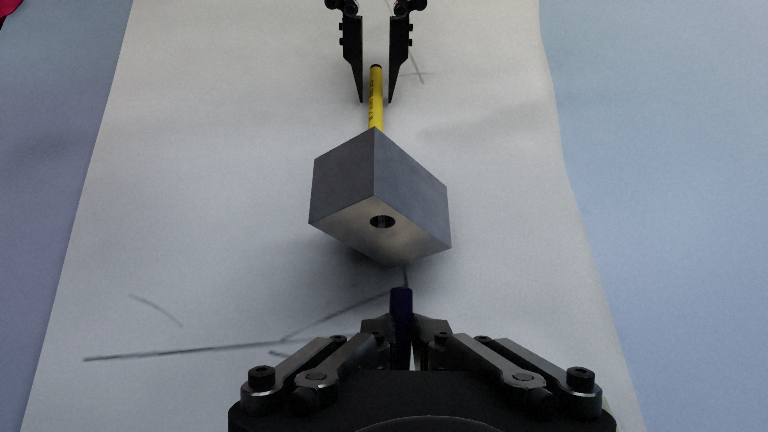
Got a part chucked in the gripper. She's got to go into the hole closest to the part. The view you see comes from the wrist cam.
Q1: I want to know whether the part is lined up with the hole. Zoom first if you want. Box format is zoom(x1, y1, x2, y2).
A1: zoom(310, 180, 530, 400)
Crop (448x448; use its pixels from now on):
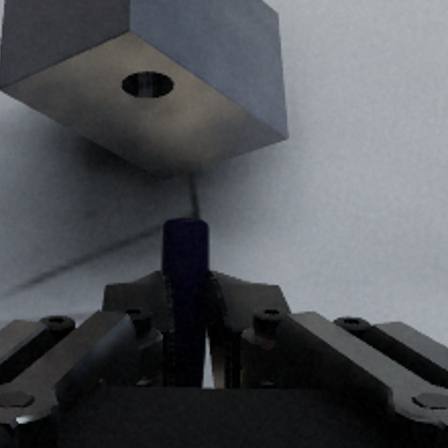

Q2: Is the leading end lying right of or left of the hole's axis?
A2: right

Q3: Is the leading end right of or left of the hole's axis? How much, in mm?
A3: right, 9 mm

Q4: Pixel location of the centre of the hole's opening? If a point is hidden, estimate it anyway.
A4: [147, 85]

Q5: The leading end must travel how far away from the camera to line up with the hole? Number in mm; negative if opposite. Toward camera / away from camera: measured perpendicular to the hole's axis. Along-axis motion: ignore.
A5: -6

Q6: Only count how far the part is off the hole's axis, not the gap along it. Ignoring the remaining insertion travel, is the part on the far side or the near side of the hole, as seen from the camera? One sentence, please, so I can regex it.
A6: It is on the far side.

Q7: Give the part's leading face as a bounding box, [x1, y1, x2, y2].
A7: [161, 217, 209, 227]

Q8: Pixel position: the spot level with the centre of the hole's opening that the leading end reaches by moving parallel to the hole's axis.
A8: [183, 96]

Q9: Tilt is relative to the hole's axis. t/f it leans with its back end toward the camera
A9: false

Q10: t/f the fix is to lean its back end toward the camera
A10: true

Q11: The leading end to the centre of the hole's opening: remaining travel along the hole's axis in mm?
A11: 34 mm

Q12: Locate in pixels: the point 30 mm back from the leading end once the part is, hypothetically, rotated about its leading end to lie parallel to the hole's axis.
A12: [188, 351]

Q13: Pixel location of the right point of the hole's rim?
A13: [174, 85]

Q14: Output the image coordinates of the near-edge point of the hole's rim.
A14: [147, 71]

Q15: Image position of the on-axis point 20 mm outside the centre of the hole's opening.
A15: [147, 158]

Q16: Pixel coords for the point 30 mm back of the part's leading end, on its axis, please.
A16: [184, 355]
